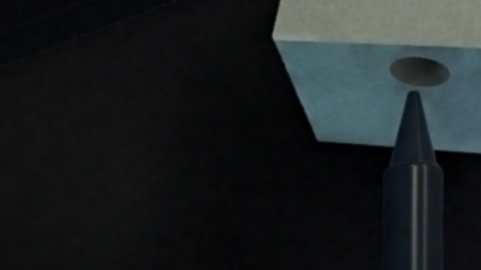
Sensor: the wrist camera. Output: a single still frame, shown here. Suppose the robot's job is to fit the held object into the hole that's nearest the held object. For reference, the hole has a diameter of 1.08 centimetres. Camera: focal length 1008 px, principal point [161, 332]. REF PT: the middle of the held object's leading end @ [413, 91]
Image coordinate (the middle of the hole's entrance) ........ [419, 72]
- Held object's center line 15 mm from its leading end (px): [412, 175]
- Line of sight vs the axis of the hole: 62°
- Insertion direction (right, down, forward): [0.23, -0.95, 0.19]
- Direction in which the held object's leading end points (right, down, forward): [0.04, -0.99, 0.12]
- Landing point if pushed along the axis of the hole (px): [420, 55]

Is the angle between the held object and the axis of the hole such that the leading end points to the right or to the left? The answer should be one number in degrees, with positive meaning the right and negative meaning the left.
-10

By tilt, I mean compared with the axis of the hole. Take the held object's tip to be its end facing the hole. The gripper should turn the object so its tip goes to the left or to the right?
So the tip goes to the right.

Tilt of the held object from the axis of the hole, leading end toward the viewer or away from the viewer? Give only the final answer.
Toward

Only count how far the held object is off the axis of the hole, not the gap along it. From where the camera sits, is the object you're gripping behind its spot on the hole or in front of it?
In front
